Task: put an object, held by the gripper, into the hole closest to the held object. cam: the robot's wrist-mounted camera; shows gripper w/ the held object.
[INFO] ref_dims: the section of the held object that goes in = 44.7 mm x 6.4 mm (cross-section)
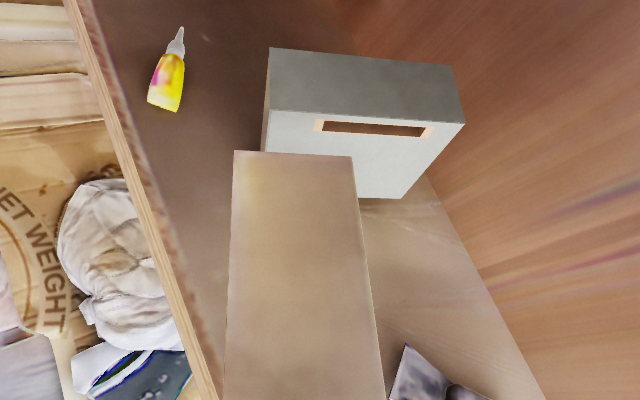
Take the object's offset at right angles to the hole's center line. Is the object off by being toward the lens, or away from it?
Toward the lens, 17.2 mm.
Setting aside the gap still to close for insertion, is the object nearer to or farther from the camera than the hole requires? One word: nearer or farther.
nearer
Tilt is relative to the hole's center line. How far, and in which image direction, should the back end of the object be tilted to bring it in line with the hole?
2° to the left
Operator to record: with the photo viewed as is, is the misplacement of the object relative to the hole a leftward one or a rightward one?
Leftward
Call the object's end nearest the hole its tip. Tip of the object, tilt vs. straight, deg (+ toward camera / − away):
-5°
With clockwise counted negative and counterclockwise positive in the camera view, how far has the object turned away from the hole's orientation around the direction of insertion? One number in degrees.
-3°
